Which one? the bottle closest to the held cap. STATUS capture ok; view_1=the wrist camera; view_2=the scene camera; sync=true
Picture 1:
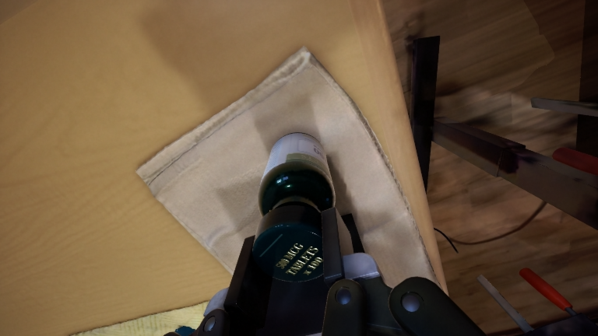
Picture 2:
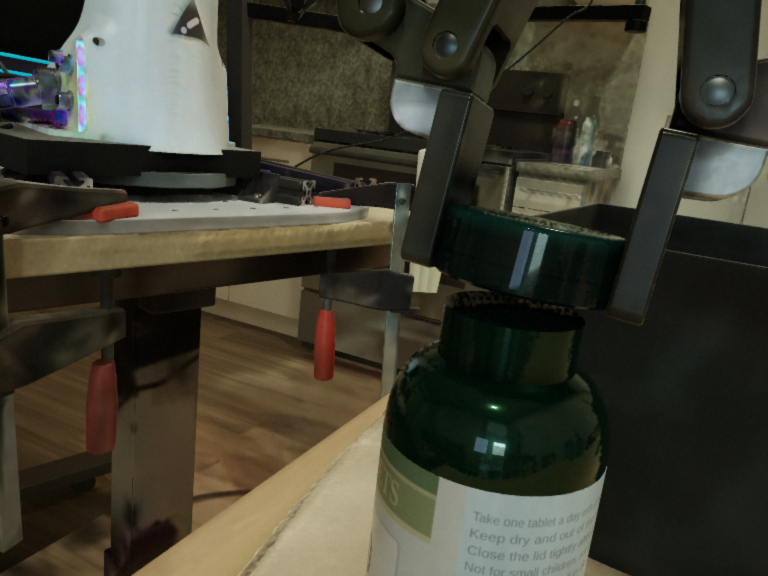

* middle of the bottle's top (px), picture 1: (295, 225)
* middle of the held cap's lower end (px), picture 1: (294, 234)
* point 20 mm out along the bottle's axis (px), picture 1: (294, 252)
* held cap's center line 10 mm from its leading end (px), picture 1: (294, 250)
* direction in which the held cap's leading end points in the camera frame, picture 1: [0.02, -0.49, 0.87]
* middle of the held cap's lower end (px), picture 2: (522, 284)
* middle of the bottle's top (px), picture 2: (513, 309)
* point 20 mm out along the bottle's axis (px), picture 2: (528, 218)
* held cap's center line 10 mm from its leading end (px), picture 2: (533, 239)
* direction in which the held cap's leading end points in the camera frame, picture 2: [-0.19, 0.96, 0.18]
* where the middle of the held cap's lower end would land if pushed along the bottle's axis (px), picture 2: (518, 308)
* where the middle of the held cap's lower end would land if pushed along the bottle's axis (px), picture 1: (295, 228)
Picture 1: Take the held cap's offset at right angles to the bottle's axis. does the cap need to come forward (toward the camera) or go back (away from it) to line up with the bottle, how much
forward, 2 mm
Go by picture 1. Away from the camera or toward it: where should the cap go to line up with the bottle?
Toward it
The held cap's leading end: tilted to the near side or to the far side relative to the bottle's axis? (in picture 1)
near side
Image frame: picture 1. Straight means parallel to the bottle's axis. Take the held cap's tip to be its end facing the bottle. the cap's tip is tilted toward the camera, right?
yes
